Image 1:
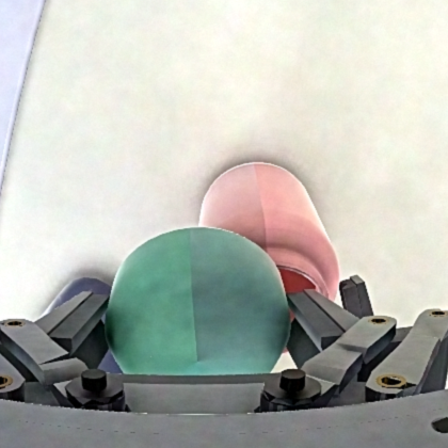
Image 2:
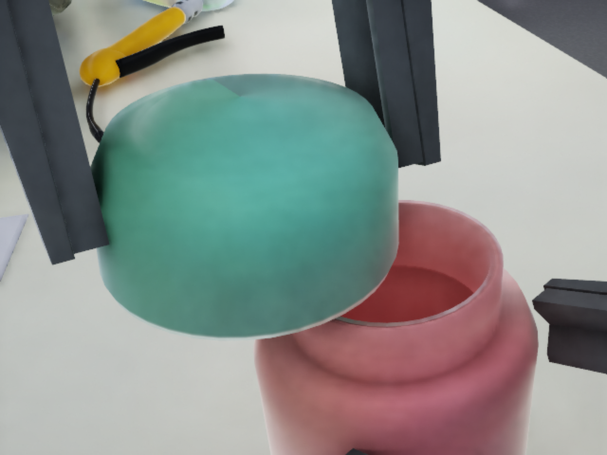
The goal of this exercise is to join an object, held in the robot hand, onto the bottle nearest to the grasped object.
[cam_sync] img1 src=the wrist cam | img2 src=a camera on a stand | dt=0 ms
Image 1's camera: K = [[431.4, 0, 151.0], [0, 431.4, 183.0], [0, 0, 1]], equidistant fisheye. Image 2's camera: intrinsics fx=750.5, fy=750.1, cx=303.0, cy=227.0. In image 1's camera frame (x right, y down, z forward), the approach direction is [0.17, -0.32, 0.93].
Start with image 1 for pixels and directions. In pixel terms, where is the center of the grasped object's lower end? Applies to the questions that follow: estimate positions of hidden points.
(197, 298)
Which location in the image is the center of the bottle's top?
(269, 313)
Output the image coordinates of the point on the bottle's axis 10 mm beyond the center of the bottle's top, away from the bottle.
(270, 326)
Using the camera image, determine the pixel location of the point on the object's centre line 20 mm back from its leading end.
(197, 326)
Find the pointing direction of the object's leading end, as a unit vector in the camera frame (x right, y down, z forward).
[0.09, -0.32, 0.94]
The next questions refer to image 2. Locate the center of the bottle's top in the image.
(390, 258)
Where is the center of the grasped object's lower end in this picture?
(251, 249)
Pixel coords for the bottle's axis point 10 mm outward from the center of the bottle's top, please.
(389, 226)
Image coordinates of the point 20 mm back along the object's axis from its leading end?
(246, 179)
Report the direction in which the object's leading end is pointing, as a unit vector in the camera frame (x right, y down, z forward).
[0.02, 0.85, 0.53]
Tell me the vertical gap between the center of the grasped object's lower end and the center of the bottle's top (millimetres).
7.7
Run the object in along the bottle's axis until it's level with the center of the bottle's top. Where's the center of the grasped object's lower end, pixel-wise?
(255, 273)
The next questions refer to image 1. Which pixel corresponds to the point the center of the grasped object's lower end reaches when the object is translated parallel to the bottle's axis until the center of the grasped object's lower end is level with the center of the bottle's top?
(198, 289)
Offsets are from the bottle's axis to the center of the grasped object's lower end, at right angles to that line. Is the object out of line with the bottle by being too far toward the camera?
Yes
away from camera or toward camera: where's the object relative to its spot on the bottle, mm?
toward camera, 14.1 mm
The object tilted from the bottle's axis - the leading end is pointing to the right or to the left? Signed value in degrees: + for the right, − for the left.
-4
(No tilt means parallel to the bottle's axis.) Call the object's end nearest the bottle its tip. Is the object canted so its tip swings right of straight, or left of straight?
Left
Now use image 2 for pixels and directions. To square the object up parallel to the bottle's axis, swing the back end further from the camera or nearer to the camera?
nearer
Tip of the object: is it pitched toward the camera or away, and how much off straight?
Toward, 2°
